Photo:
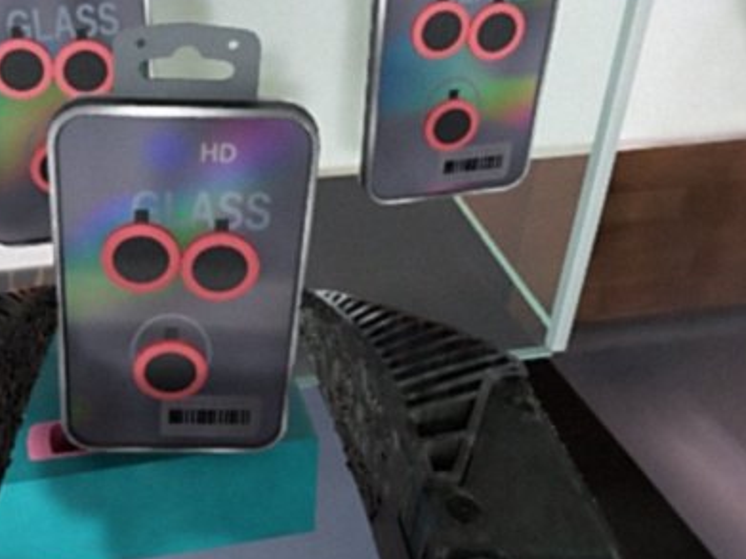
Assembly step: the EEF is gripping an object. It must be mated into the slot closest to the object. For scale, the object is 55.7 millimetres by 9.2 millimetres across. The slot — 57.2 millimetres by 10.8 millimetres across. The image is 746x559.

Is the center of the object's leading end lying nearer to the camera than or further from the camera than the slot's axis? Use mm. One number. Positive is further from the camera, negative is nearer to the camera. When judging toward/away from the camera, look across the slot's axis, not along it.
-11.1
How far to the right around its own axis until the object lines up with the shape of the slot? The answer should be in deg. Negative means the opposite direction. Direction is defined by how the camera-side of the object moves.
7
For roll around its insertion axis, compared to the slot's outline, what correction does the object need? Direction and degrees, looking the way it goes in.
Counterclockwise 7°
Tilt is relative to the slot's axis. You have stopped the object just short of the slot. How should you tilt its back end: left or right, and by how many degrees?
Left, 5°
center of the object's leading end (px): [173, 441]
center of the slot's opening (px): [156, 424]
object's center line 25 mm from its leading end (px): [176, 363]
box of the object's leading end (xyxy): [79, 427, 266, 455]
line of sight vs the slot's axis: 43°
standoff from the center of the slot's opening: 5.4 mm
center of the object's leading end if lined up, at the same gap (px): [155, 409]
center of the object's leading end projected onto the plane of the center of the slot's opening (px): [174, 456]
